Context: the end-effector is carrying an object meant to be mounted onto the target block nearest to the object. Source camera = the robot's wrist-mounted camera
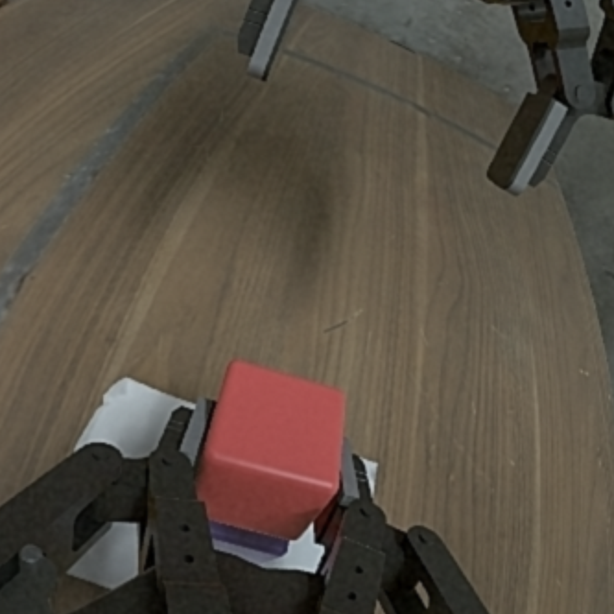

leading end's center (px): [252, 482]
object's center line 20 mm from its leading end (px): [265, 455]
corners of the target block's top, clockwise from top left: [214, 436], [304, 464], [287, 555], [189, 527]
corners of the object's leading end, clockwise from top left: [211, 425], [308, 452], [297, 543], [187, 515]
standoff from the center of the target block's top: 14.5 mm
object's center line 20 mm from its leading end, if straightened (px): [267, 466]
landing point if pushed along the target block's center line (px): [242, 492]
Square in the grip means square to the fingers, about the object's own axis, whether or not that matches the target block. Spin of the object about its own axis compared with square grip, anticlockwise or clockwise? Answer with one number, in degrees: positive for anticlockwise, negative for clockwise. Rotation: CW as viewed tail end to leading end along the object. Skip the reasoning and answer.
0
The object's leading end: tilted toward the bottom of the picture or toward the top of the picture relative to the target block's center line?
down
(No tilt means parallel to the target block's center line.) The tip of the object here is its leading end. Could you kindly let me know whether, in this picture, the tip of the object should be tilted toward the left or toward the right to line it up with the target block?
The tip should be tilted toward the left.
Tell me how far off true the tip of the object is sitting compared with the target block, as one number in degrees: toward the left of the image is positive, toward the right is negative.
-2°
